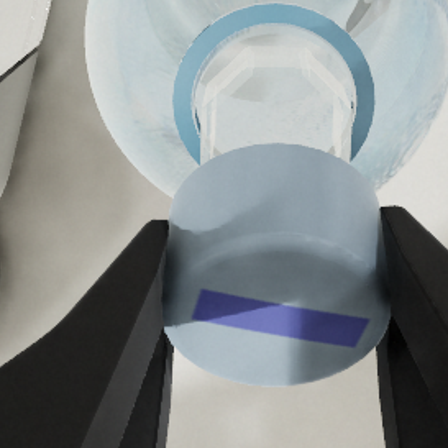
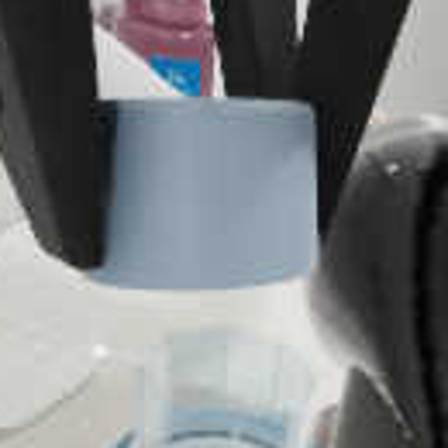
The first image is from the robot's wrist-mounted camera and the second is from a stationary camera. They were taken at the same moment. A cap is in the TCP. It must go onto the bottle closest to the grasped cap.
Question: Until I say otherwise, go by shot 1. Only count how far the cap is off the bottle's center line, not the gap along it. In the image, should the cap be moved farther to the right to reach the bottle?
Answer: Yes

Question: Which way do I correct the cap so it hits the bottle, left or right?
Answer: right

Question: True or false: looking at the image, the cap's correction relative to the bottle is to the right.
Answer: True

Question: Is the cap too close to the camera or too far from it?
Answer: Too far

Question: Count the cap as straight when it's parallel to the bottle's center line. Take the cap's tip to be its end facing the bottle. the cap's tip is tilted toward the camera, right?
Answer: yes

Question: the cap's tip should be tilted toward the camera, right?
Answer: no

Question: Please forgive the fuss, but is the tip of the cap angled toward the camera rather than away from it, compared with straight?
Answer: Yes
